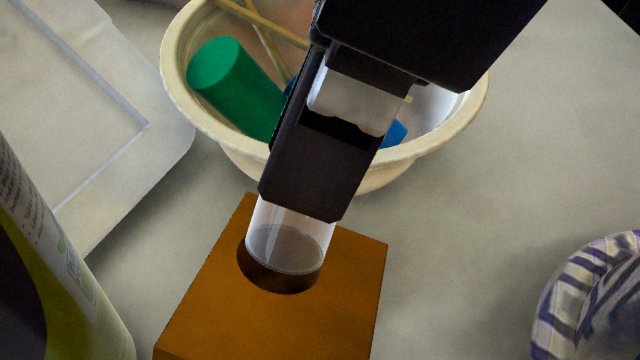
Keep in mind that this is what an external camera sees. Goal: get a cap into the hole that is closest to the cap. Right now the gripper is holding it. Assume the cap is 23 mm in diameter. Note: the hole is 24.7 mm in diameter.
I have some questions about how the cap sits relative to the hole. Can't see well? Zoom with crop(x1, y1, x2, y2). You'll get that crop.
crop(180, 170, 340, 330)
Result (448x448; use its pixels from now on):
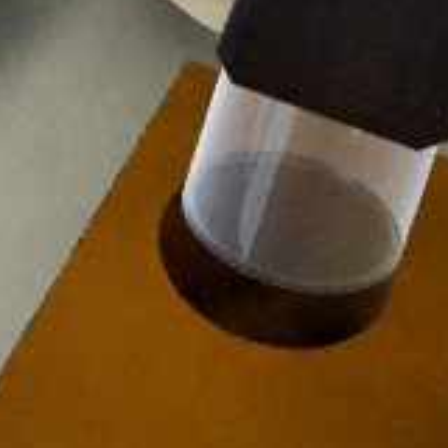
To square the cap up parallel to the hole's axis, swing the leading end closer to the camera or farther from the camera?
Farther
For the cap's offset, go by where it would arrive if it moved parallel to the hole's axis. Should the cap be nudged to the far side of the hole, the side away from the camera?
No
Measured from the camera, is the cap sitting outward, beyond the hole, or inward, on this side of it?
Outward
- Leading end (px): (293, 218)
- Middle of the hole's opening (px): (279, 248)
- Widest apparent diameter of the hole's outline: 244 px
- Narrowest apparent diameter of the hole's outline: 181 px
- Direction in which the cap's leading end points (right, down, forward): [-0.29, 0.85, 0.43]
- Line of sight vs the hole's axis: 43 degrees
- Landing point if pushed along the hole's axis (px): (288, 233)
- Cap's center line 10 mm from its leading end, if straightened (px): (317, 149)
